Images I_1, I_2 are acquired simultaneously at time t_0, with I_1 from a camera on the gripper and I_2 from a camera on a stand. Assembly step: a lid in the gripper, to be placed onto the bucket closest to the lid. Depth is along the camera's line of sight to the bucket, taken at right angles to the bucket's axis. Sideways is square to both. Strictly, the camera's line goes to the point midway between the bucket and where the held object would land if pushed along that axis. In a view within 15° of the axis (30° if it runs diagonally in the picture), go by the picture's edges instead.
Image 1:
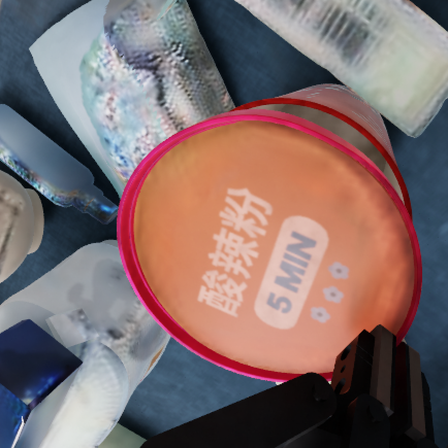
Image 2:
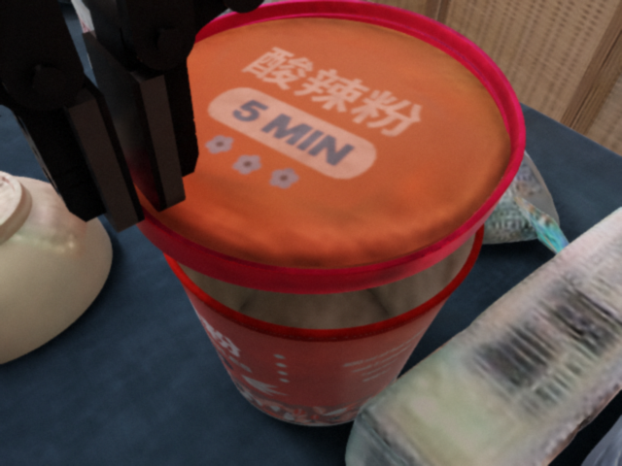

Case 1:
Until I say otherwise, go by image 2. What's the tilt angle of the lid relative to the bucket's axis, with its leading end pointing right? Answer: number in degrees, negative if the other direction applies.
-1
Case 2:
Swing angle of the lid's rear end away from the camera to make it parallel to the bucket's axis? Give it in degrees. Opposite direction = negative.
1
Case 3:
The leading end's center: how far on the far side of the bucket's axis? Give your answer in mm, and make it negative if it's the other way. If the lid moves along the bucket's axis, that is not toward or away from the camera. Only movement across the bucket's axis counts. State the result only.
3.9
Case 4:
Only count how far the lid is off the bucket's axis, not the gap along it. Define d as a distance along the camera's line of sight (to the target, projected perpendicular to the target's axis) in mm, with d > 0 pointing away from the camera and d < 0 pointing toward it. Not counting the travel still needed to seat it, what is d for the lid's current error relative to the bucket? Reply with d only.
3.9
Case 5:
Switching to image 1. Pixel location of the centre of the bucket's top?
(289, 217)
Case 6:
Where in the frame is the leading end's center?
(269, 249)
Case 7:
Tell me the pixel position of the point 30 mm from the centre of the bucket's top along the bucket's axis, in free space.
(270, 252)
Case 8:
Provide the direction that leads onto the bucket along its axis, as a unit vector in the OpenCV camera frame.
[0.25, -0.32, 0.91]
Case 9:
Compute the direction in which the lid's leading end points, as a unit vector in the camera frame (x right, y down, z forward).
[0.23, -0.30, 0.93]
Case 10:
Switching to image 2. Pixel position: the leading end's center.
(313, 136)
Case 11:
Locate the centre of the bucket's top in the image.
(320, 194)
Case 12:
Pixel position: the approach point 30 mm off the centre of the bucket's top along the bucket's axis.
(323, 124)
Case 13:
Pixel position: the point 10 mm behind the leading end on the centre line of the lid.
(314, 110)
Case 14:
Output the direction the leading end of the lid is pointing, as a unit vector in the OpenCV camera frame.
[-0.03, 0.63, 0.77]
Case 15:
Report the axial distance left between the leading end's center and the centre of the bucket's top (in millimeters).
22.2
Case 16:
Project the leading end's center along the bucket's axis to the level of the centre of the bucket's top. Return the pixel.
(312, 186)
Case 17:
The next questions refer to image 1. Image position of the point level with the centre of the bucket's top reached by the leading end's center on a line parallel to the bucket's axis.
(283, 224)
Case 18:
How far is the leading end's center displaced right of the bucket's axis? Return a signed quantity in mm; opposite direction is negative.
-0.9
